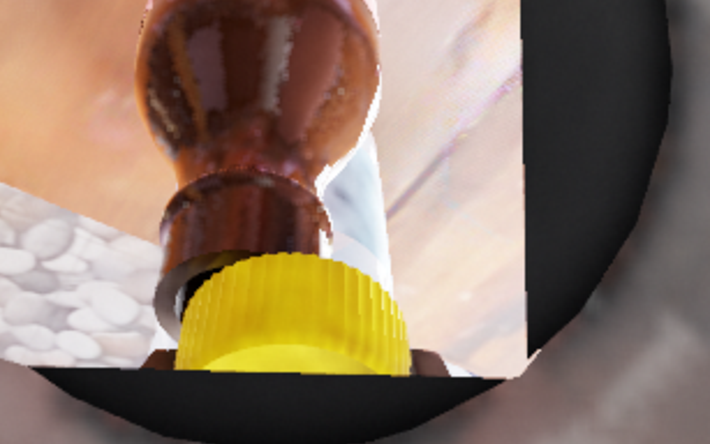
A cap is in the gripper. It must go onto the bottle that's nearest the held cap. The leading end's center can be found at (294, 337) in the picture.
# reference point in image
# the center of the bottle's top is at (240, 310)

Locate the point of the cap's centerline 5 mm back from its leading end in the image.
(293, 367)

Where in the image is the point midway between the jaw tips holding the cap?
(293, 378)

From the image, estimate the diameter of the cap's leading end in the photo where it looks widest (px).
225

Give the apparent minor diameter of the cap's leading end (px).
160

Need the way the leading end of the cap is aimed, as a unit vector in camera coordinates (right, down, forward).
[0.06, -0.47, 0.88]

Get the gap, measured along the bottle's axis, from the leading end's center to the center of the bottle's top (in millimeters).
4

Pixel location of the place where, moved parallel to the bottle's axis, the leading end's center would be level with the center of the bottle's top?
(294, 311)

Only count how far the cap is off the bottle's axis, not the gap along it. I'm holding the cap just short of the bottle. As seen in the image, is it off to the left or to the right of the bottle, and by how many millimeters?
To the right, 8 mm

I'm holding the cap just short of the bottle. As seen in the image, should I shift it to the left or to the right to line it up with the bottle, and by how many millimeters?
To the left, 8 mm

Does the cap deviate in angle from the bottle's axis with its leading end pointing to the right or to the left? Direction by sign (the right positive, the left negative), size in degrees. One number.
1

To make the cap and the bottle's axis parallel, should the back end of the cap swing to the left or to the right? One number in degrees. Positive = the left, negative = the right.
-1

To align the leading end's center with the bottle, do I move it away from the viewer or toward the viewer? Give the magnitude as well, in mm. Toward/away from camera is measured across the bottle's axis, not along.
0 mm

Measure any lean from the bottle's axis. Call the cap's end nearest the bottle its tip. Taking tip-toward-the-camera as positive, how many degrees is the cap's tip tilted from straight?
-6 degrees

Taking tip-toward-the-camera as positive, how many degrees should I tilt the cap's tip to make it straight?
6 degrees
